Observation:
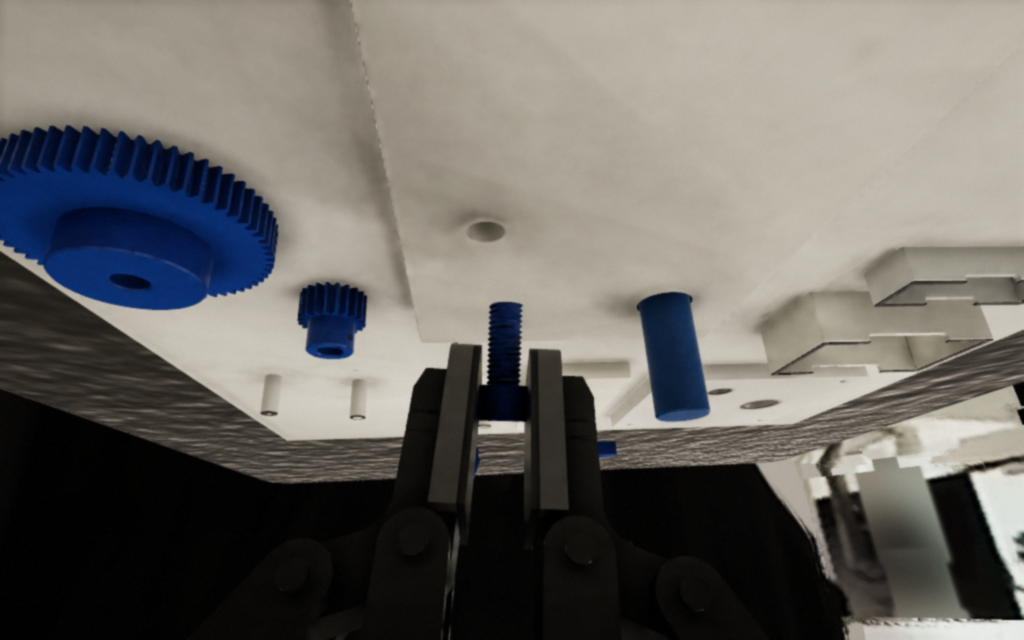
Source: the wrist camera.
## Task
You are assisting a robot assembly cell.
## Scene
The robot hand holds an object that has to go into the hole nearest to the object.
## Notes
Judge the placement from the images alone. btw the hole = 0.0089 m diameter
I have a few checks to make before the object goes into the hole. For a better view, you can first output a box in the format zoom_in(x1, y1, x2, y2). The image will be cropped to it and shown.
zoom_in(380, 180, 640, 440)
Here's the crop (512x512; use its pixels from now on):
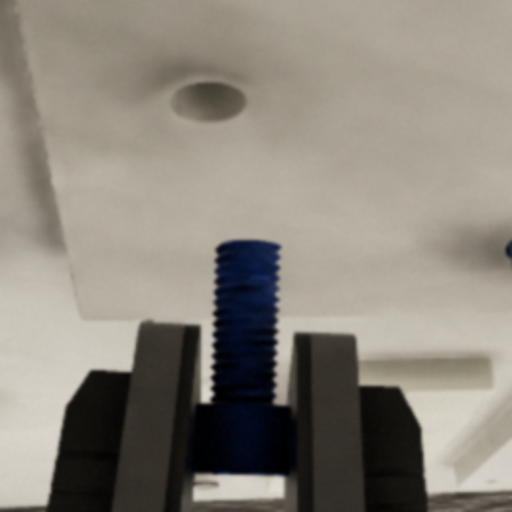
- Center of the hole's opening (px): (207, 104)
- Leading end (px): (248, 246)
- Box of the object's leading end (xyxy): [214, 239, 281, 252]
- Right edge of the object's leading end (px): (281, 247)
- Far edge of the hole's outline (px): (209, 123)
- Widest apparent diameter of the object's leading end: 67 px
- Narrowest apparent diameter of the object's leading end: 13 px
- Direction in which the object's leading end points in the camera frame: [0.03, -0.98, 0.17]
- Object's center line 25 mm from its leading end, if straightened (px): (258, 454)
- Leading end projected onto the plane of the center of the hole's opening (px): (242, 120)
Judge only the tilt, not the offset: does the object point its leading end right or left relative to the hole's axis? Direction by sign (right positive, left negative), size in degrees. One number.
4
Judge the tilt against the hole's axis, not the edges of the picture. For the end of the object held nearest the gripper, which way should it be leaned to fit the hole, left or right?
right
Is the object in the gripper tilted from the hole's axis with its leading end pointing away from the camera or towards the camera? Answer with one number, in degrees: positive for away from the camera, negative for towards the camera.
-13
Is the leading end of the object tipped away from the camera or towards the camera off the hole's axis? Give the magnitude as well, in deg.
Towards, 13°
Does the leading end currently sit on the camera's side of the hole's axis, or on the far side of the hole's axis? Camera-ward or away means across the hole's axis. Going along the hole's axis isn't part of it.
Far side
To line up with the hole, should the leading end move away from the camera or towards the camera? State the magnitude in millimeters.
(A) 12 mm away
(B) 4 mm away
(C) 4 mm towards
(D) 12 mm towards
C
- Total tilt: 14°
